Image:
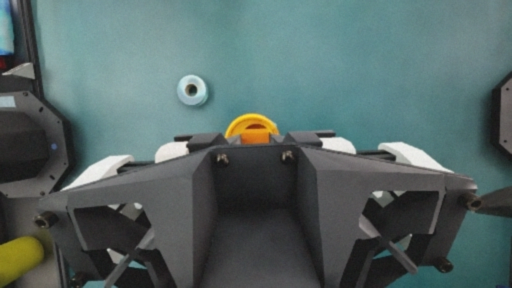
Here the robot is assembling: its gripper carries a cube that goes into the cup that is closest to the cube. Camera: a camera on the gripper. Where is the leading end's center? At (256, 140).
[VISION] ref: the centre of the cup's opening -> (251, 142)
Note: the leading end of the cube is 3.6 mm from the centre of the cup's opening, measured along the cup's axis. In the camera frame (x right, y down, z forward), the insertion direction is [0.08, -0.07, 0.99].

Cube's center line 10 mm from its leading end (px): (255, 142)
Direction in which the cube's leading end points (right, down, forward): [0.02, -0.21, 0.98]
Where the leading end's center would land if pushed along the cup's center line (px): (256, 140)
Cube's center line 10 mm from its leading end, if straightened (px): (255, 141)
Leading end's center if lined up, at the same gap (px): (251, 142)
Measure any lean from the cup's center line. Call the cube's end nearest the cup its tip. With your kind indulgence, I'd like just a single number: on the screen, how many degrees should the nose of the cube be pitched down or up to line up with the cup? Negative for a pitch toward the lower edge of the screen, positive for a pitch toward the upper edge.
-8°
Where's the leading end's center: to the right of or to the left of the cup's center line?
Right
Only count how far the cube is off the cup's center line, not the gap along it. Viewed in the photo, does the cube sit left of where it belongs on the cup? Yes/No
No
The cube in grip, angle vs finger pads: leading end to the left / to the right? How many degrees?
Right, 1°
